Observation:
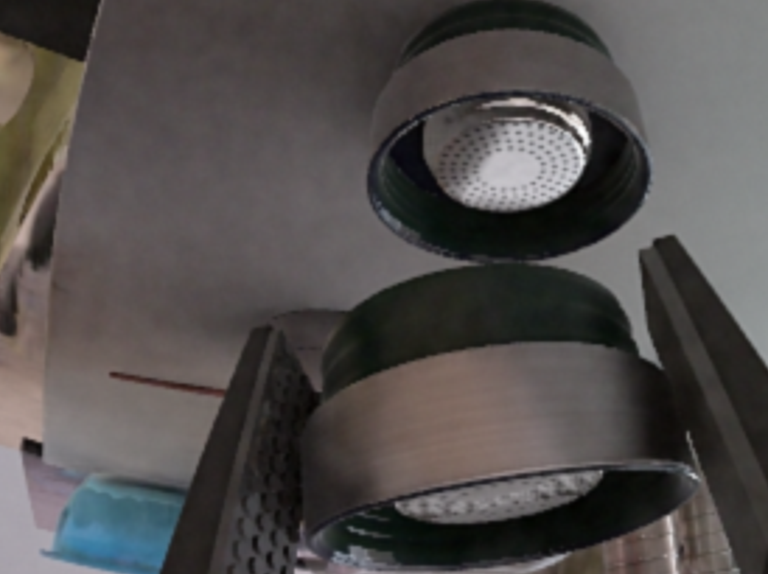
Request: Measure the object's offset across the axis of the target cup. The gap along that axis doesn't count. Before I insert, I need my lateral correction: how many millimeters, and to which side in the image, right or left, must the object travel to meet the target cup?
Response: 8.8 mm, right
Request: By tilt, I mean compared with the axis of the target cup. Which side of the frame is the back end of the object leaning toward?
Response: Right
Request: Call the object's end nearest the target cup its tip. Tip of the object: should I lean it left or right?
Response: Right.
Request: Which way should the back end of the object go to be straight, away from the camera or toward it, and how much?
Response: Away from the camera, 5.9 degrees.
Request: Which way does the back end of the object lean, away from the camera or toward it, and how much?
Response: Toward the camera, 5.9 degrees.
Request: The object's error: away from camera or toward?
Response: Toward the camera.
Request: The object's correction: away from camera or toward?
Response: Away from the camera.
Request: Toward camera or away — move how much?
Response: 5.4 mm away from the camera.
